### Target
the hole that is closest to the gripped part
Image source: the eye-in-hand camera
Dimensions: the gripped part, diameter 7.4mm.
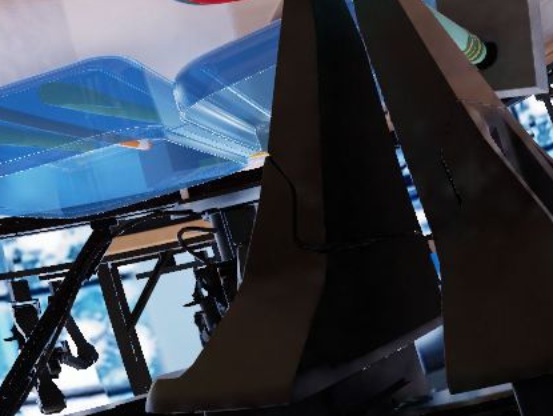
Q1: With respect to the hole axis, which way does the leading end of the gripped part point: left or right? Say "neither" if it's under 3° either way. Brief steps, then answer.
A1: Leading end at x=476, y=52
10 mm back along its center line: x=465, y=46
If it were straight, that would be at x=468, y=48
The difference has a component of 3.5 px left
At about 3.79 px/mm, that's 3.5 / 3.79 = 0.9 mm
Its back end leans asin(0.9 / 10) = 5° that way, so its leading end points right
Final answer: Right
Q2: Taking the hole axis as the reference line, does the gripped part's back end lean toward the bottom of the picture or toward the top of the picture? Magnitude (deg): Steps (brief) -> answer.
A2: Leading end at x=476, y=52
10 mm back along its center line: x=465, y=46
If it were straight, that would be at x=468, y=48
The difference has a component of 2.9 px toward the top of the picture
At about 3.8 px/mm, that's 2.9 / 3.8 = 0.8 mm
Its back end leans asin(0.8 / 10) = 5° that way, so its leading end points toward the bottom of the picture
Final answer: 5° up
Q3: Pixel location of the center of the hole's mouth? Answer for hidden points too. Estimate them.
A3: x=479, y=52
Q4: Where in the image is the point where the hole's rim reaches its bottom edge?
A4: x=480, y=70
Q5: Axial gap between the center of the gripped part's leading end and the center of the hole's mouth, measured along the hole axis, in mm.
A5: Can't tell exactly from nearly end-on: roughly 0 to 9 mm. A side view would settle it.
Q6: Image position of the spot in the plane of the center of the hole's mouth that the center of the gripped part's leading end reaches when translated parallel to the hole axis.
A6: x=477, y=53
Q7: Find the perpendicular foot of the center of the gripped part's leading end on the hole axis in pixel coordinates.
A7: x=478, y=51
